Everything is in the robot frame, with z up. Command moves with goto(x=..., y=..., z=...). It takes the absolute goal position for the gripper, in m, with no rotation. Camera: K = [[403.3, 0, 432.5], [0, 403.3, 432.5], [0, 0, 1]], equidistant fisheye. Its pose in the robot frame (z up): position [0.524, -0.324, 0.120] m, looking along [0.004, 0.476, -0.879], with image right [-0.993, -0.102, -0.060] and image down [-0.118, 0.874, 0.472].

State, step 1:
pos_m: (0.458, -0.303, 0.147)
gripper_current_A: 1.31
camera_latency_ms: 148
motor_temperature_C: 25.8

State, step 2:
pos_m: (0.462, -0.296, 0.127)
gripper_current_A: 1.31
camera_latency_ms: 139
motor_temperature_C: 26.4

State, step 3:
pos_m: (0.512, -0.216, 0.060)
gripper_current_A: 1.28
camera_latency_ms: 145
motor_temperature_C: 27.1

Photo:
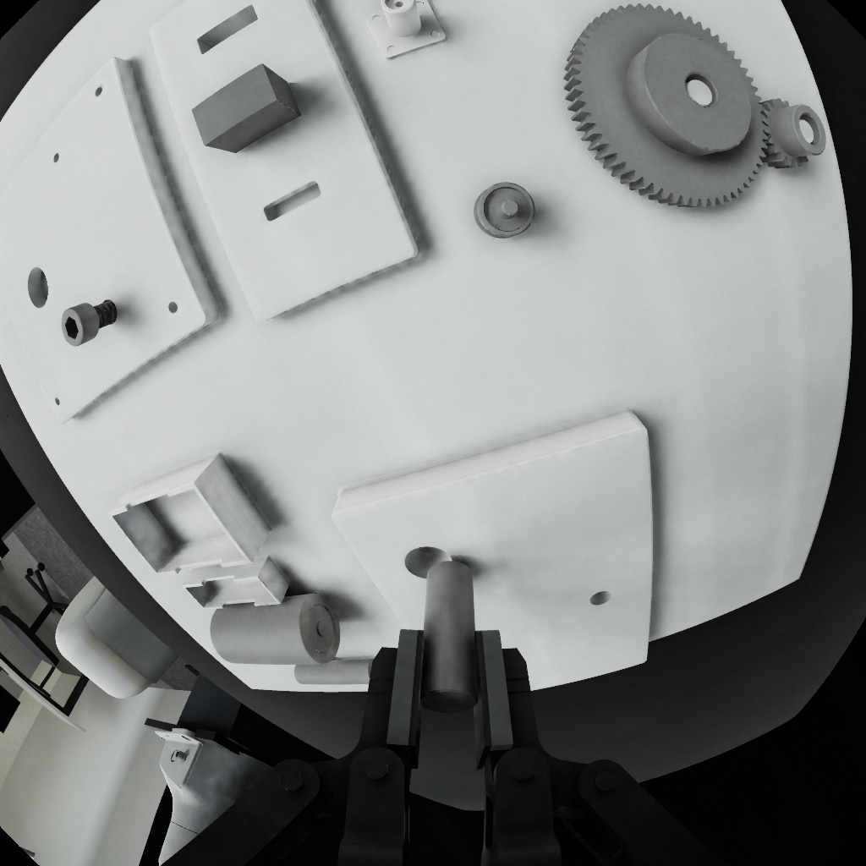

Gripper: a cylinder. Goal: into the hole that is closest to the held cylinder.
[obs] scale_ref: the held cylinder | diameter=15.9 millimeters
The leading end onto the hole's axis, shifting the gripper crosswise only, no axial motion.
goto(x=0.520, y=-0.217, z=0.060)
